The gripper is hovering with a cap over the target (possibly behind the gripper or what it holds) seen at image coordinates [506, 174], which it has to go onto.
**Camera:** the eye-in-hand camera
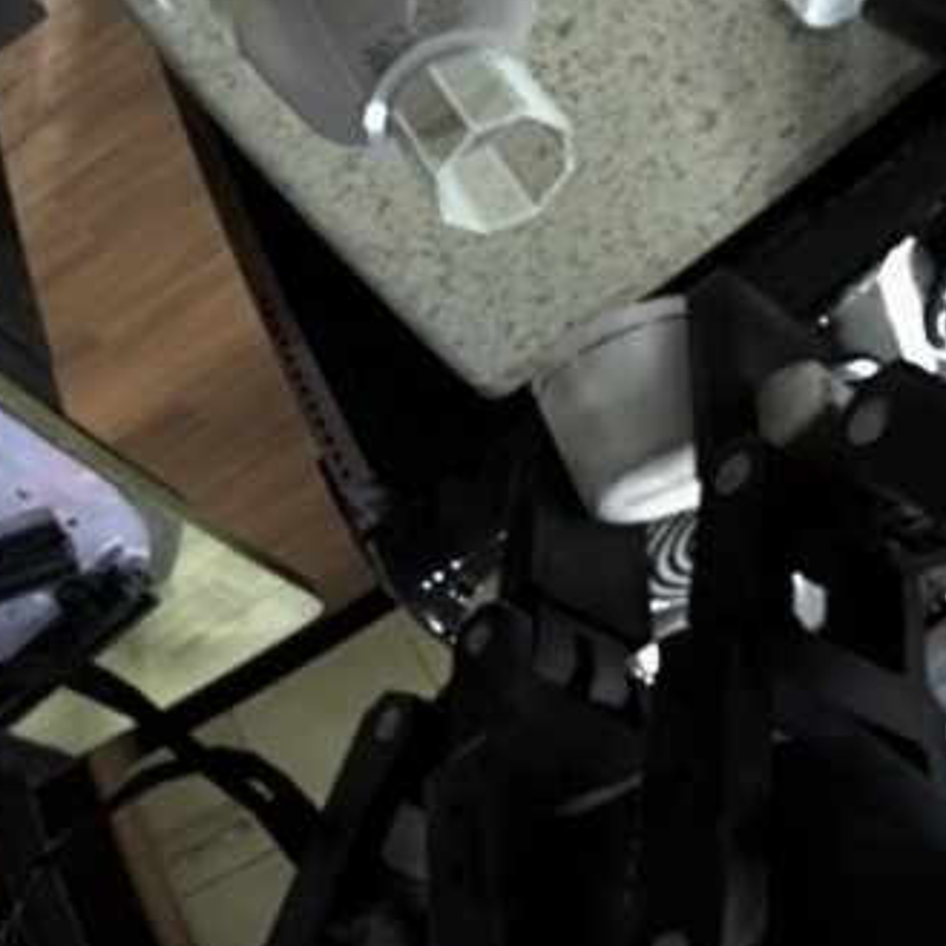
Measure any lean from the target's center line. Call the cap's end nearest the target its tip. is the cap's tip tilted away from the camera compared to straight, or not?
no
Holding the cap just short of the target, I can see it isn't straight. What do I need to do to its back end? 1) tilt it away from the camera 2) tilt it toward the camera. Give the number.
2
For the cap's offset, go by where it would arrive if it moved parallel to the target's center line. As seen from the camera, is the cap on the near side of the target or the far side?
far
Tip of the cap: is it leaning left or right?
Right.
